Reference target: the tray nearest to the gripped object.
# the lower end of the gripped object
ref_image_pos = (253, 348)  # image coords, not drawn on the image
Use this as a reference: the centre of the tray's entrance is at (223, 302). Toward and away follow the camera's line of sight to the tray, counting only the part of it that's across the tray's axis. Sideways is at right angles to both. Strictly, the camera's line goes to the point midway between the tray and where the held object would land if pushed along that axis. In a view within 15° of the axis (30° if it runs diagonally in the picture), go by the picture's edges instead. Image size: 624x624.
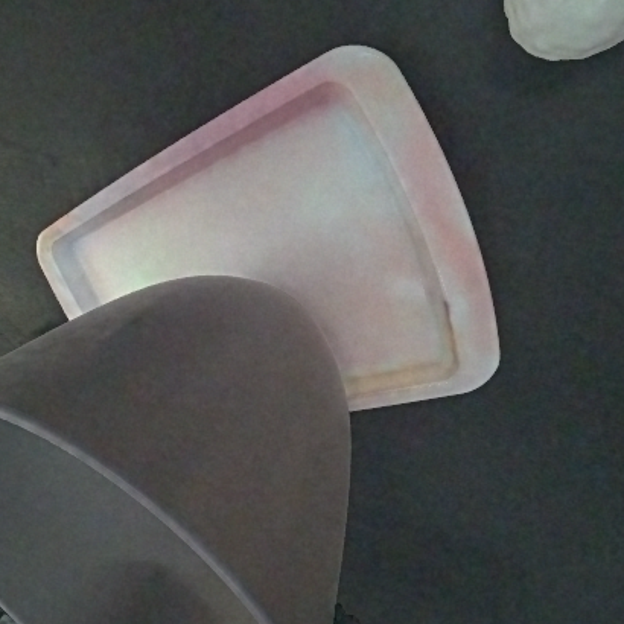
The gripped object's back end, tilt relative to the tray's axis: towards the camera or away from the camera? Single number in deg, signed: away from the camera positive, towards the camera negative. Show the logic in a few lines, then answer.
If it were straight, the gripped object would be seen about 42° from end-on
It's seen about 43° from end-on
Its back end leans 43 - 42 = 1° away from the camera, so its leading end points towards the camera
So: 1
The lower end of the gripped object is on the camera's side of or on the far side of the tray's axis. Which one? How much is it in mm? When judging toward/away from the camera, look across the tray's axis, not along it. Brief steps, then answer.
Leading end at (253, 348), tray at (223, 302)
Gap along the axis ≈ 4.1 mm
Pushed straight in, it lands at (256, 343)
Its miss has a component of 10.7 px away from the camera
Scale that way ≈ 1.55 px/mm
Offset = 10.7 / 1.55 = 6.9 mm
So: 6.9 mm to the far side
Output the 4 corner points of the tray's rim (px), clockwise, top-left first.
(41, 248), (356, 62), (477, 377), (154, 426)
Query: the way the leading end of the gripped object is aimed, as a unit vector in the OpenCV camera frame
[0.37, -0.38, 0.85]
